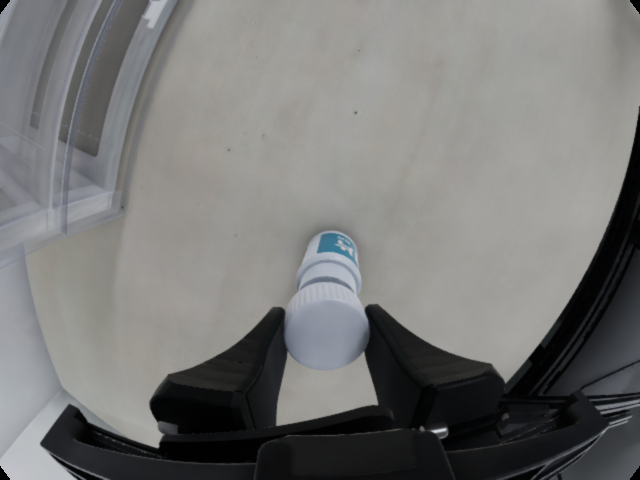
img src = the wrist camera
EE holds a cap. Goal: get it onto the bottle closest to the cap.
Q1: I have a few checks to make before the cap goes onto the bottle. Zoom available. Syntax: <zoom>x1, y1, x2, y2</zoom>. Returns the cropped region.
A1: <zoom>260, 220, 390, 350</zoom>
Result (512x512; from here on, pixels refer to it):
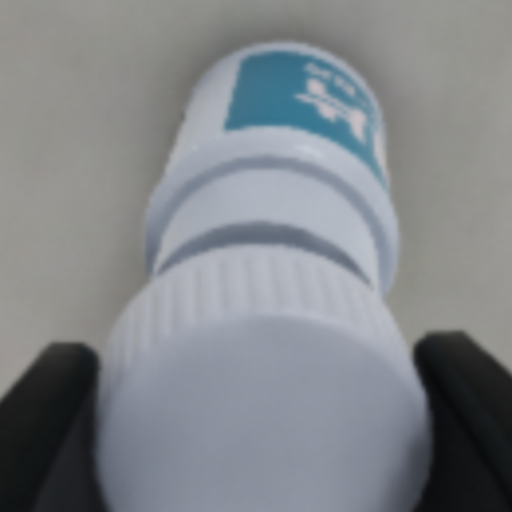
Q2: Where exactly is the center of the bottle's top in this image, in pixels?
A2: (261, 329)
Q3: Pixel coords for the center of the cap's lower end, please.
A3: (254, 383)
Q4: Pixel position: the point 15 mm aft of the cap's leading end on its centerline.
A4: (263, 449)
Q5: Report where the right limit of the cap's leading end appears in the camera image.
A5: (403, 390)
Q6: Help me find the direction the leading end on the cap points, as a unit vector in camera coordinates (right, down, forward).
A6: [-0.05, -0.20, 0.98]
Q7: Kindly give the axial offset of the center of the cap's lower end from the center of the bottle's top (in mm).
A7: 13 mm
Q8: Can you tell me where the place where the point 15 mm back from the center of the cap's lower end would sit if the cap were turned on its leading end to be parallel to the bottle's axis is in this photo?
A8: (244, 463)
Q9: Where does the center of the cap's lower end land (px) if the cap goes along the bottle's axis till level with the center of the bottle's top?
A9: (260, 327)
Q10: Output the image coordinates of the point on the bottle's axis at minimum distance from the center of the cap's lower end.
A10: (254, 386)
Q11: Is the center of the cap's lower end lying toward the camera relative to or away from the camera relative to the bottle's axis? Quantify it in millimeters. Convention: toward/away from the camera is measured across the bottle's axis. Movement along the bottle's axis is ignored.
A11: 0 mm
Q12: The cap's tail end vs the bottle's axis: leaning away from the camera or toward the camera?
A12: toward
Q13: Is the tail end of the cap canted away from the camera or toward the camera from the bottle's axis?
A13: toward
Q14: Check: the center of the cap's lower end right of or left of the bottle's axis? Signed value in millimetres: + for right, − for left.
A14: 0
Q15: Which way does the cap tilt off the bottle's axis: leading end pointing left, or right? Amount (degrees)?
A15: left, 6.5 degrees
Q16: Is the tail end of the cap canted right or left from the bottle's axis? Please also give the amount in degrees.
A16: right, 6.5 degrees
